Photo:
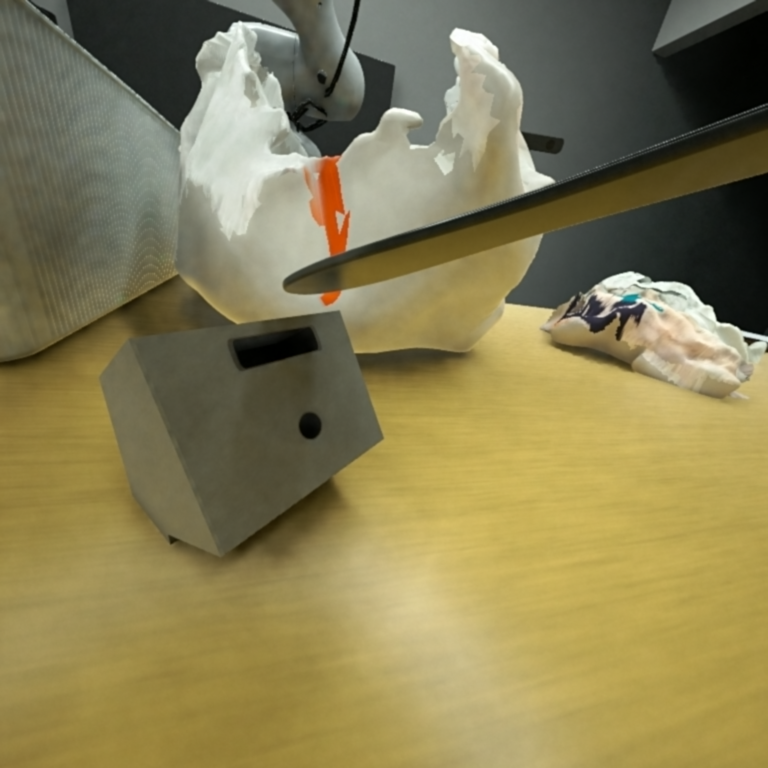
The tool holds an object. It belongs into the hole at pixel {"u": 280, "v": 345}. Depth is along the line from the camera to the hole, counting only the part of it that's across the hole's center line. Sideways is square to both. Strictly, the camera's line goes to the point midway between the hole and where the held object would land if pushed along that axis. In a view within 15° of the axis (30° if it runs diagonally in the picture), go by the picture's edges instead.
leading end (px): [293, 290]
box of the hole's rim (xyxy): [230, 326, 319, 369]
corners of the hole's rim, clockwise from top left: [230, 340], [311, 326], [319, 349], [242, 369]
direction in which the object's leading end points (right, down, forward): [-0.78, 0.00, 0.62]
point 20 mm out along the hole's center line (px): [329, 321]
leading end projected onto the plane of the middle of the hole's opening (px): [292, 291]
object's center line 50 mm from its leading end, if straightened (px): [453, 182]
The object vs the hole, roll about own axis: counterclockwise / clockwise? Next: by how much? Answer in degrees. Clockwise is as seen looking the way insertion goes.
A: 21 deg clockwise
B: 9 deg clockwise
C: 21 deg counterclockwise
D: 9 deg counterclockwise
B
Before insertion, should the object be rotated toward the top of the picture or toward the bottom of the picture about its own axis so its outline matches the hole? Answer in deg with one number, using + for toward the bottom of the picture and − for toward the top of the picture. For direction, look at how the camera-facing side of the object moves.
9
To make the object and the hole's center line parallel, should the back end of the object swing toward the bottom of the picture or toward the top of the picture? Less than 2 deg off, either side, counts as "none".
up
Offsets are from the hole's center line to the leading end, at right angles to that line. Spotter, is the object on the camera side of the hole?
No
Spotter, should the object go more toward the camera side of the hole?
Yes
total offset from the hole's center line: 17 mm
